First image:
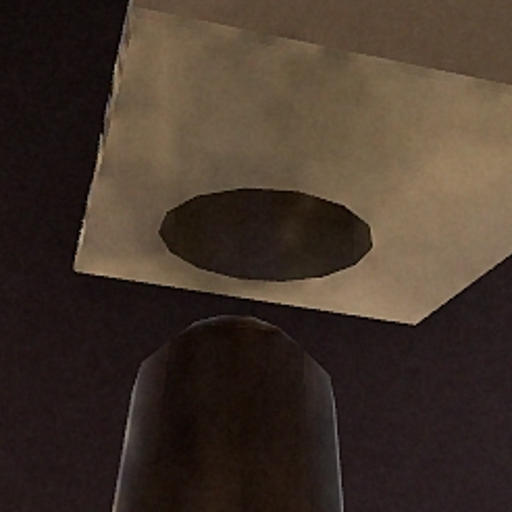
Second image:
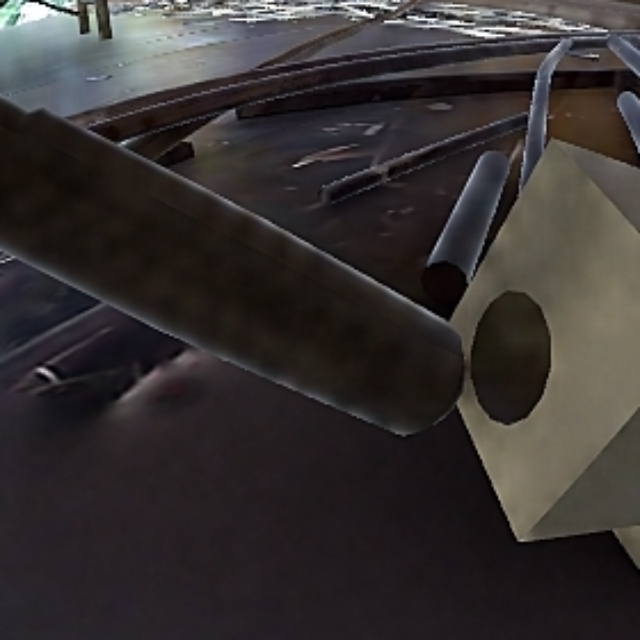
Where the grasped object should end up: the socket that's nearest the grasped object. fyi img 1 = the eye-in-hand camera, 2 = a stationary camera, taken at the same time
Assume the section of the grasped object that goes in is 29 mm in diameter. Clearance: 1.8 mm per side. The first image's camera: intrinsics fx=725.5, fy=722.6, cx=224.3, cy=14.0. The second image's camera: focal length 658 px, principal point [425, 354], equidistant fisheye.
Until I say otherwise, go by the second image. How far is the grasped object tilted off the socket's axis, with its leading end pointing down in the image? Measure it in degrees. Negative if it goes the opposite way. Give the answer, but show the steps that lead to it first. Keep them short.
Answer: Leading end at [435, 384]
50 mm back along its center line: [259, 298]
If it were straight, that would be at [227, 373]
The difference has a component of 75.6 px up in the image
At about 4.96 px/mm, that's 75.6 / 4.96 = 15.2 mm
Its rear end leans asin(15.2 / 50) = 18° that way, so its leading end points down in the image
Answer: 18

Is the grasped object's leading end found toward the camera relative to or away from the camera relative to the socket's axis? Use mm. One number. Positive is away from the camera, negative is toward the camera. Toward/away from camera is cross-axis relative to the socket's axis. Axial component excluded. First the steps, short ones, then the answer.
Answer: The second image: leading end at [435, 384], socket at [507, 357]
The first image: leading end at [234, 360], socket at [265, 239]
Let g be the gap along the axis, d the offset away from the second image's camera, and s the offset downward in the second image
s ≈ 7.7 mm
In the second image it looks 16.7 mm out along the axis: 0.8 g + 0.6 d - 0.02 s = 16.7
In the first image it looks -4.0 mm across the axis (right is positive): -0.88 d + 0.48 s = -4.0
Solving: g = 14.5 mm, d = 8.7 mm
Answer: 8.7

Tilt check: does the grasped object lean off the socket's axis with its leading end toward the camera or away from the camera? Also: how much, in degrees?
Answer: 11° away
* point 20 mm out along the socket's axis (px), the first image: [261, 381]
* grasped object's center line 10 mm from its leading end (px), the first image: [232, 424]
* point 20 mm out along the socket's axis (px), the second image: [435, 351]
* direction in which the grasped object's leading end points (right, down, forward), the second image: [0.70, 0.36, 0.62]
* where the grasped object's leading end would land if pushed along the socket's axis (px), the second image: [484, 387]
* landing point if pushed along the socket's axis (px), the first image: [239, 267]
